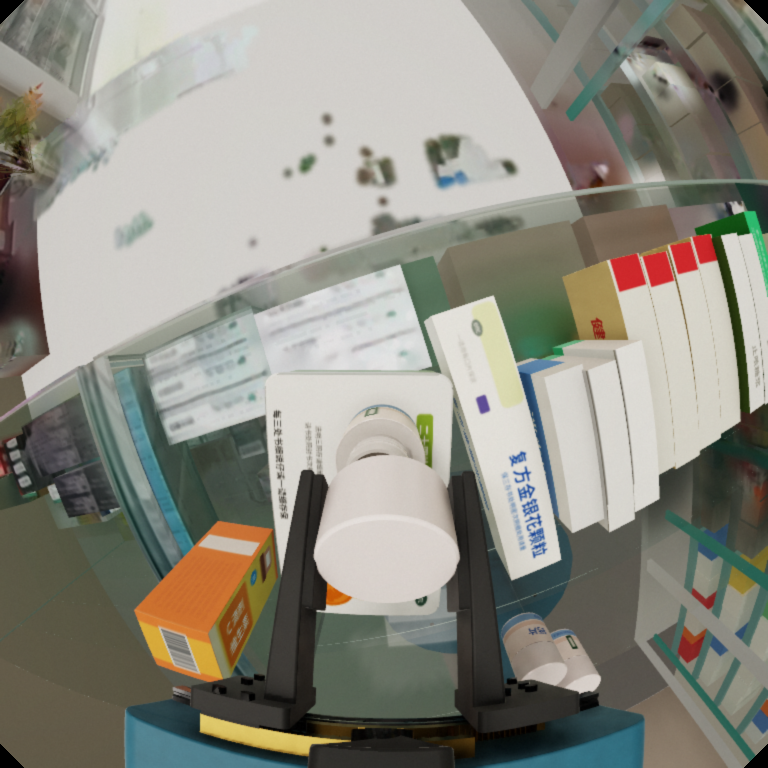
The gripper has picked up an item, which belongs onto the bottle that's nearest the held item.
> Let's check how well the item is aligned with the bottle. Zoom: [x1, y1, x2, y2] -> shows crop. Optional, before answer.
[250, 370, 460, 580]
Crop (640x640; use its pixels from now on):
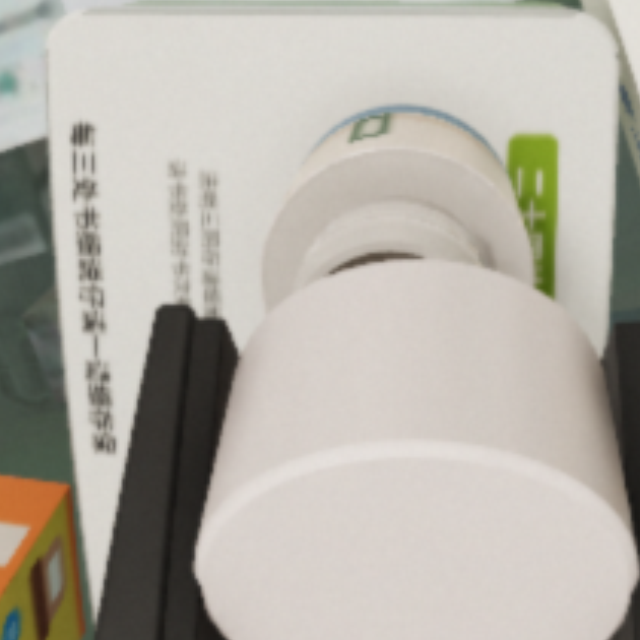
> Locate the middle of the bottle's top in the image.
(390, 339)
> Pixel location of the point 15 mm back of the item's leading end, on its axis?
(417, 510)
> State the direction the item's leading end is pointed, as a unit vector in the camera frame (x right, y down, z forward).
[0.02, -0.40, 0.92]
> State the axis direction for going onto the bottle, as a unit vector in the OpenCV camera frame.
[0.02, -0.11, 0.99]
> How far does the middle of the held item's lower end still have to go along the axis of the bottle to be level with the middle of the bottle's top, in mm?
20 mm
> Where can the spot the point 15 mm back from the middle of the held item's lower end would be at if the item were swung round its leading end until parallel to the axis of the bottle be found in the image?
(417, 473)
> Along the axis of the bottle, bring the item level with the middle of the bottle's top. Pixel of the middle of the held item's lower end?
(421, 341)
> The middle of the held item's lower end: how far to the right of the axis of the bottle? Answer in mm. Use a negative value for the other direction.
4
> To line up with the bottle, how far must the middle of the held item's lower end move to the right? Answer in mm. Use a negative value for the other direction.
-4
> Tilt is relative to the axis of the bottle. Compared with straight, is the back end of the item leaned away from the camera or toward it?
Away from the camera
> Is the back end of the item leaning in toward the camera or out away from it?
away
